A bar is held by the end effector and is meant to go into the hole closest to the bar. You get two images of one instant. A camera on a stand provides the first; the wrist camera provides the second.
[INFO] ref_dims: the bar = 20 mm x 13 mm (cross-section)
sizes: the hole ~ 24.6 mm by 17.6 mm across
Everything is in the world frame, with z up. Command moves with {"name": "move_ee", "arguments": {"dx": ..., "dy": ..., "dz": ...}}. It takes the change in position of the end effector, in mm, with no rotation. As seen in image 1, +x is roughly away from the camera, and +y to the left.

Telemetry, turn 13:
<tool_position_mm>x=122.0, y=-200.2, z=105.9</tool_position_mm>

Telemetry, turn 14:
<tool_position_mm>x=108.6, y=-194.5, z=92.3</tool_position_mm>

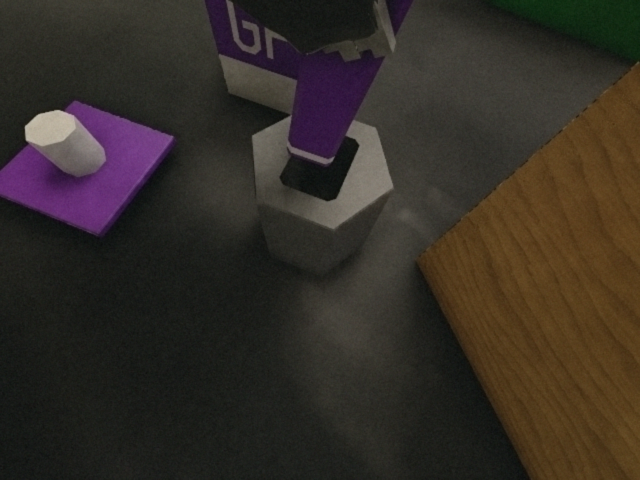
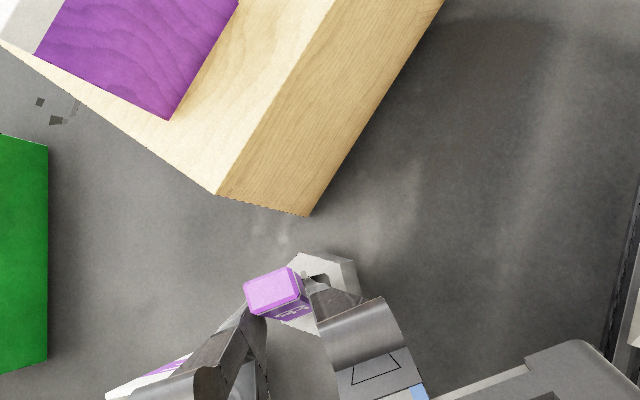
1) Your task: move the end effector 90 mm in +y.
{"name": "move_ee", "arguments": {"dx": 0.0, "dy": 90.0, "dz": 0.0}}

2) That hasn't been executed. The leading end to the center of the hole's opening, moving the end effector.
{"name": "move_ee", "arguments": {"dx": -5.7, "dy": -2.7, "dz": -4.6}}
